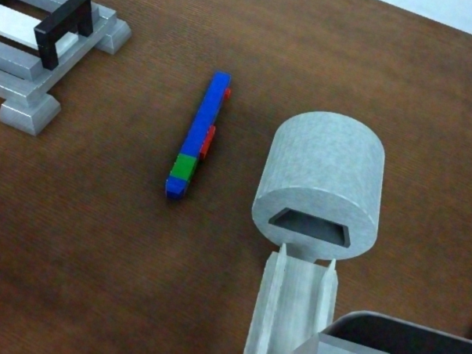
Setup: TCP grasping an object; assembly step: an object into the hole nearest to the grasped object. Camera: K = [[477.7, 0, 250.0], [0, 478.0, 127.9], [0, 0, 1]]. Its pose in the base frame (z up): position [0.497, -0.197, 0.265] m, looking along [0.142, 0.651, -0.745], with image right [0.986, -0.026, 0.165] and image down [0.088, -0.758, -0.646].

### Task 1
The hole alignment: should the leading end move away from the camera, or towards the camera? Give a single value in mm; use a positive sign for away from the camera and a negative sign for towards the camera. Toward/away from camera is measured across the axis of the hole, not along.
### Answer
3.8
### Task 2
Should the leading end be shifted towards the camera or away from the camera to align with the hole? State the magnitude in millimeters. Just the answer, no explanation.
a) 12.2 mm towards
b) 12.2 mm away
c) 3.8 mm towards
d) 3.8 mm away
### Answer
d
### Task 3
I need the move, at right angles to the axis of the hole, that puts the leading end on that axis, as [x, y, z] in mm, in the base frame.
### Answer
[0.4, -0.1, -3.8]
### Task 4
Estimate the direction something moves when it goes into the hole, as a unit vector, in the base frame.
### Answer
[0.29, 0.96, 0.00]
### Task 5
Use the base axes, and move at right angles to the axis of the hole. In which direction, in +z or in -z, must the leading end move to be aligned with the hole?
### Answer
-z
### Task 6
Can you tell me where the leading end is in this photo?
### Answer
(306, 257)
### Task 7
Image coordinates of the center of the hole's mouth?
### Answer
(312, 226)
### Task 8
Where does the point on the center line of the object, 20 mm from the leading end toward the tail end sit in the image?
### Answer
(297, 303)
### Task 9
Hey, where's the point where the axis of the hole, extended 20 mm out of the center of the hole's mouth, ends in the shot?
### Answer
(303, 267)
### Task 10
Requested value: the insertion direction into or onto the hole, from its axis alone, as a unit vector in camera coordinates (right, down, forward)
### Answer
[0.26, -0.70, 0.66]
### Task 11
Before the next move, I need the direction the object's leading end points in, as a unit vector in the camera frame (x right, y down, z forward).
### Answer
[0.25, -0.71, 0.66]
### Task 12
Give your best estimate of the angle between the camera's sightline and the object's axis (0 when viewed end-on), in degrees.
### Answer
62 deg
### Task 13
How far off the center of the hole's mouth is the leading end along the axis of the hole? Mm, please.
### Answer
17.4 mm
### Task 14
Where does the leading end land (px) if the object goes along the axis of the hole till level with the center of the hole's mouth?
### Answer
(313, 221)
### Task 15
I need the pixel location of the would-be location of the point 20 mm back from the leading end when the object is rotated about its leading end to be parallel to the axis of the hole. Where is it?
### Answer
(296, 303)
